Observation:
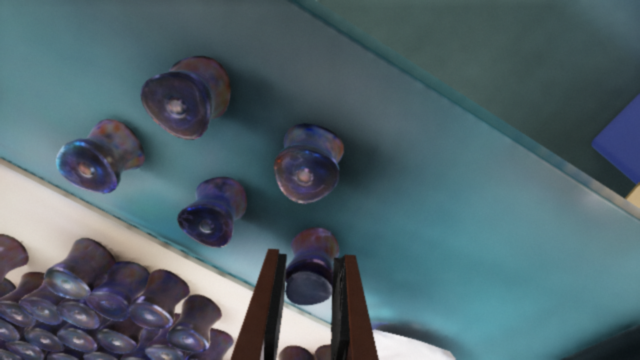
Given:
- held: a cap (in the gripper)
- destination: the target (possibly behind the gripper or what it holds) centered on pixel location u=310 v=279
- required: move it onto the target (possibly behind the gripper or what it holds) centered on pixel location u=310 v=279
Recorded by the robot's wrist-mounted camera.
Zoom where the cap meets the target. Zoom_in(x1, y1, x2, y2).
zoom_in(270, 220, 380, 330)
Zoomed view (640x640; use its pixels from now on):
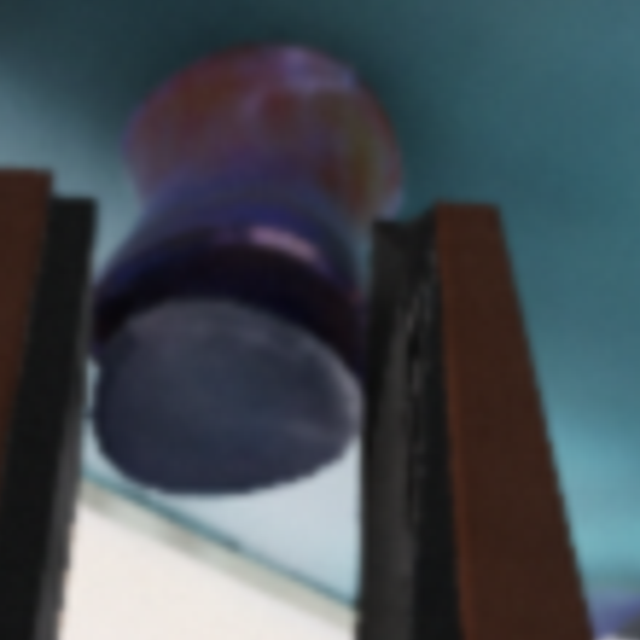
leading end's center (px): (220, 396)
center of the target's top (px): (235, 344)
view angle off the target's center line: 50 degrees
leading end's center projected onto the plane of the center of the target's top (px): (229, 345)
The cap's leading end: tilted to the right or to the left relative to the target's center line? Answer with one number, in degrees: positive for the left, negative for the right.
5
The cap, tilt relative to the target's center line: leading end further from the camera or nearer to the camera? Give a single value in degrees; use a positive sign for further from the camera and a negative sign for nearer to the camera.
4
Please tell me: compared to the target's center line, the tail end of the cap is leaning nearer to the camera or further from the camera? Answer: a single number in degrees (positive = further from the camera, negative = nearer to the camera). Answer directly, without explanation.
-4
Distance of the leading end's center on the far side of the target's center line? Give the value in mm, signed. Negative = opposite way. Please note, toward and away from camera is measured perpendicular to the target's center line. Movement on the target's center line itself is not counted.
0.2
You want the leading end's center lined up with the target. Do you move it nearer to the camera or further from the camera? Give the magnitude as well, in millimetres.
nearer, 0.2 mm
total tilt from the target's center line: 6 degrees
